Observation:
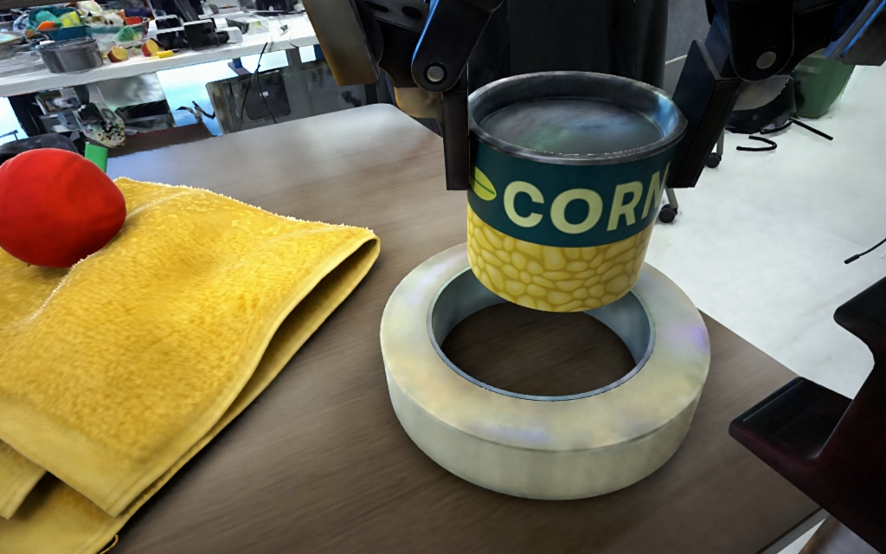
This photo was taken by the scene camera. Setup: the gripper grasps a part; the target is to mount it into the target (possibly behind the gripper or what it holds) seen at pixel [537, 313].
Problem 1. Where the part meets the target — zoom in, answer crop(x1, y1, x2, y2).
crop(280, 0, 740, 460)
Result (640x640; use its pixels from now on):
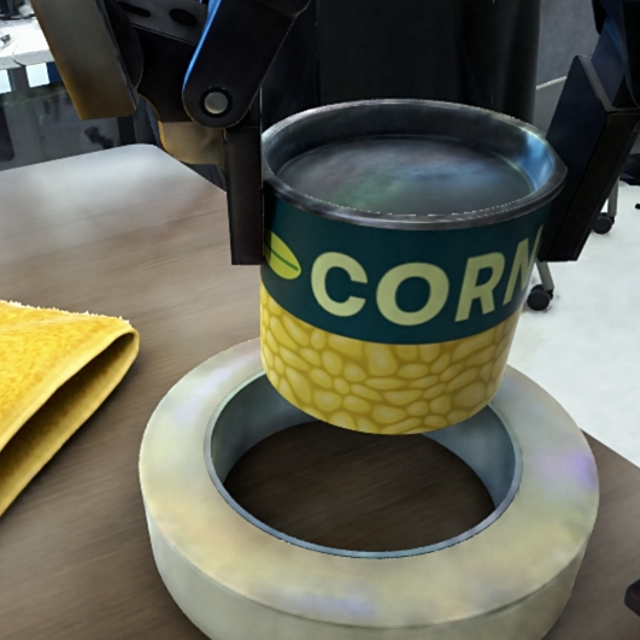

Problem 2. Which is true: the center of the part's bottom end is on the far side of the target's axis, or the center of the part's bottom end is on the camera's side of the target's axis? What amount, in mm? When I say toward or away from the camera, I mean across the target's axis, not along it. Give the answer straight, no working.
far side, 21 mm

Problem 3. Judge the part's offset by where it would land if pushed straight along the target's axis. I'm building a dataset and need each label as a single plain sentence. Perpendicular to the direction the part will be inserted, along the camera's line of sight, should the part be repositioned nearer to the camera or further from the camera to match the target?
It should be repositioned nearer to the camera.

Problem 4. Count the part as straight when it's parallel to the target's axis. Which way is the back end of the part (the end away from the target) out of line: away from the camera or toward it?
Toward it

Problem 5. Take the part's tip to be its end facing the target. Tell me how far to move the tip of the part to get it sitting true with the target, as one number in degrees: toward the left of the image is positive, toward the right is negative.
-2°

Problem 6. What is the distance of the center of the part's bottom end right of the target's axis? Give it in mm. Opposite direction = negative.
4

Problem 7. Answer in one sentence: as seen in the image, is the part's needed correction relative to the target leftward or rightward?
Its needed correction is leftward.

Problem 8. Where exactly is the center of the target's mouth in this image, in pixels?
(357, 437)

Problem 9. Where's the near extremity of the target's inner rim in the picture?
(347, 552)

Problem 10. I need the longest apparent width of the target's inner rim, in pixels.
305 px

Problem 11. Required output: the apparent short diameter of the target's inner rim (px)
195 px

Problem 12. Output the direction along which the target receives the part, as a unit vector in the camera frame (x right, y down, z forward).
[0.06, 0.81, 0.59]

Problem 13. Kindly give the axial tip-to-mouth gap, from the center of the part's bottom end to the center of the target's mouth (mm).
13 mm

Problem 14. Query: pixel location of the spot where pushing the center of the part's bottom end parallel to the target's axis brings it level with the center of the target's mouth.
(375, 391)
